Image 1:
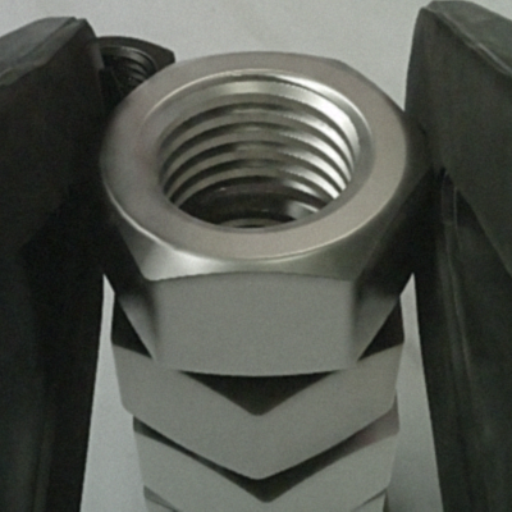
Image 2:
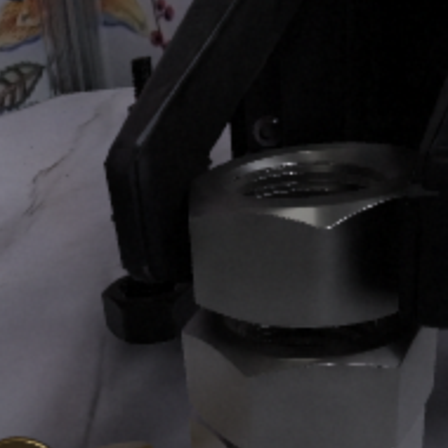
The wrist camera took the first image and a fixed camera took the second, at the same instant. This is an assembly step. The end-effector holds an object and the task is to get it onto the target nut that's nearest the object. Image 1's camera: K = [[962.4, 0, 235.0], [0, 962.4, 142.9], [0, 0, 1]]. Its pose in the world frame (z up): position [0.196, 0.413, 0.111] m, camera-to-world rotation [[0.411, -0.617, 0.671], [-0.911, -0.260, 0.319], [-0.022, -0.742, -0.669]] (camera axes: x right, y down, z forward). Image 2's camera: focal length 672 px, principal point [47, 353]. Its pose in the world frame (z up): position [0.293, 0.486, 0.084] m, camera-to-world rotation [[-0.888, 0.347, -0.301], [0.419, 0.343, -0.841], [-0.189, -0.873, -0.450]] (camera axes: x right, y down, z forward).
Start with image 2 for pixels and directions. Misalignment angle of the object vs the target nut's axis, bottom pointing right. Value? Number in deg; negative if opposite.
-1.1
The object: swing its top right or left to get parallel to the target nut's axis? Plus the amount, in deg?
left, 1.1 degrees
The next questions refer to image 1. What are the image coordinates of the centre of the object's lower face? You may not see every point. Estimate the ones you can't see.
[258, 255]
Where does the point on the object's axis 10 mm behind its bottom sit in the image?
[254, 164]
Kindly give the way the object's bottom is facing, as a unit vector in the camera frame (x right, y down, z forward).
[0.04, 0.74, 0.67]
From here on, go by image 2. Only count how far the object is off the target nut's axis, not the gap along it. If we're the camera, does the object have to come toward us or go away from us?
toward us
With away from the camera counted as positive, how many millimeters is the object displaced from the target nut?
1.6 mm
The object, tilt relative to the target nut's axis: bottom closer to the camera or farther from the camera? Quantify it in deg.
farther, 0.5 degrees
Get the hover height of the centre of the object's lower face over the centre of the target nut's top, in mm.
2.7 mm
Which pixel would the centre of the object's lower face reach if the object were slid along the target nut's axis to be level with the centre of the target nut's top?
[307, 303]
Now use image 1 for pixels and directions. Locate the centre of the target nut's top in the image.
[254, 262]
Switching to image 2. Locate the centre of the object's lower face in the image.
[307, 281]
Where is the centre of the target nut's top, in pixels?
[304, 310]
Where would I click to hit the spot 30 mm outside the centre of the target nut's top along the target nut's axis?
[298, 5]
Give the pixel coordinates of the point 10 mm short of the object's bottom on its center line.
[307, 191]
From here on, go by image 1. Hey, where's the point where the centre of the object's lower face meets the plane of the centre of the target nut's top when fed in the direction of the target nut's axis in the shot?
[258, 277]
